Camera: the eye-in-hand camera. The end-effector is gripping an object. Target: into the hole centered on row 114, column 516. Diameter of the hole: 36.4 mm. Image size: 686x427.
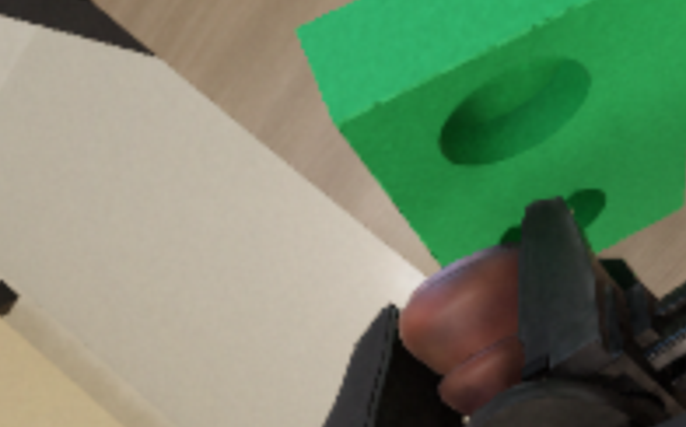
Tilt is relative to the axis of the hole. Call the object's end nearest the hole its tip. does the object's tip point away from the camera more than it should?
no
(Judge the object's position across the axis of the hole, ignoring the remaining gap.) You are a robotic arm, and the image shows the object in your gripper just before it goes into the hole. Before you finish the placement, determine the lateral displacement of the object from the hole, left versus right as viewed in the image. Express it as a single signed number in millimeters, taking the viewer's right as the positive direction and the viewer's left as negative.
-24 mm
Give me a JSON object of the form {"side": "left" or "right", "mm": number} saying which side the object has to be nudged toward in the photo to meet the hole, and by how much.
{"side": "right", "mm": 24}
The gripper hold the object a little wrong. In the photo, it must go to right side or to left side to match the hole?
Right side
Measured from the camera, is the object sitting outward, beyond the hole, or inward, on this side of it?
Outward
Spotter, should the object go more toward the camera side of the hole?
Yes
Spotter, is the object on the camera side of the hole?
No
